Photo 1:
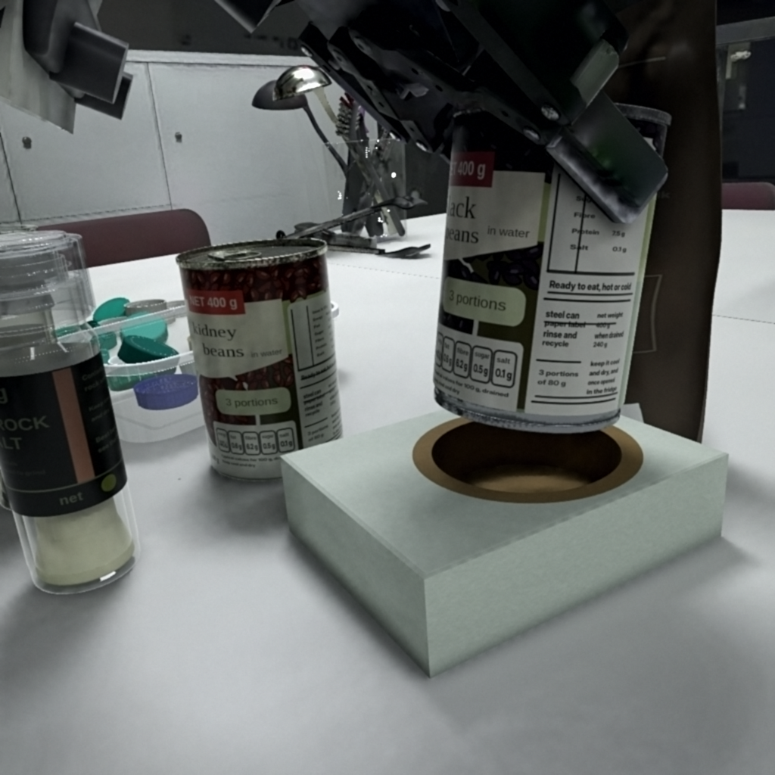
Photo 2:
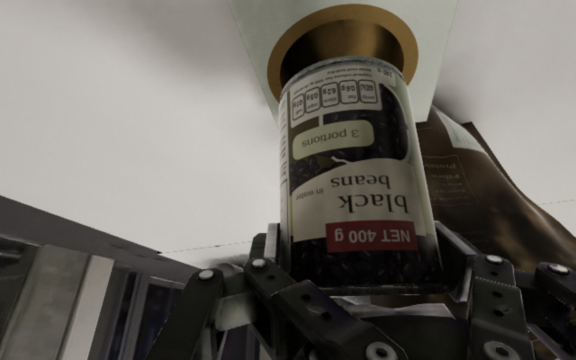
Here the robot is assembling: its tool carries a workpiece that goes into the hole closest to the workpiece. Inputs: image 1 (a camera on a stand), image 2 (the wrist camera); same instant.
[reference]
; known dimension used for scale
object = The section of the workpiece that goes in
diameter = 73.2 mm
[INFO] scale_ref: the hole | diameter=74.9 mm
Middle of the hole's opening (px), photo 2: (340, 76)

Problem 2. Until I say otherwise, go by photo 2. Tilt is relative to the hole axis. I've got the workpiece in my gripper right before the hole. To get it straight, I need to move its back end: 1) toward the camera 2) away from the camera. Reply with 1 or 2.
1

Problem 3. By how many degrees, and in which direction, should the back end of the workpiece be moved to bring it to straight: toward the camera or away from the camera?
9°, toward the camera
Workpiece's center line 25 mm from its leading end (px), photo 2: (344, 138)
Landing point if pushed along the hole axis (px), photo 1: (524, 450)
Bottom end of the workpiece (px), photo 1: (524, 403)
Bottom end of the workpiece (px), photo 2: (341, 100)
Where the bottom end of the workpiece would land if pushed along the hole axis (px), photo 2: (338, 75)
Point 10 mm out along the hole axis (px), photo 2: (341, 88)

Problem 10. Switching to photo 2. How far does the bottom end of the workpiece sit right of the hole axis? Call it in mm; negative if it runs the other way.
-1

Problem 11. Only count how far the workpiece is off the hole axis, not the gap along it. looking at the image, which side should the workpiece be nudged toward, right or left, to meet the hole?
right

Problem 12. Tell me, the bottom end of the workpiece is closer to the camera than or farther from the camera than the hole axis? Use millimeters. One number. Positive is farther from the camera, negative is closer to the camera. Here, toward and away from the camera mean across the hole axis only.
-1
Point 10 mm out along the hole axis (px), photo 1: (524, 426)
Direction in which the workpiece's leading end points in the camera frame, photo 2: [-0.02, -0.94, 0.35]
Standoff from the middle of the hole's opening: 20 mm
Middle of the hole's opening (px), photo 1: (524, 449)
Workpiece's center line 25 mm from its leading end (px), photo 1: (531, 341)

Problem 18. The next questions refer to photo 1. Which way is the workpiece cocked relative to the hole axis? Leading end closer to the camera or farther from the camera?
Closer
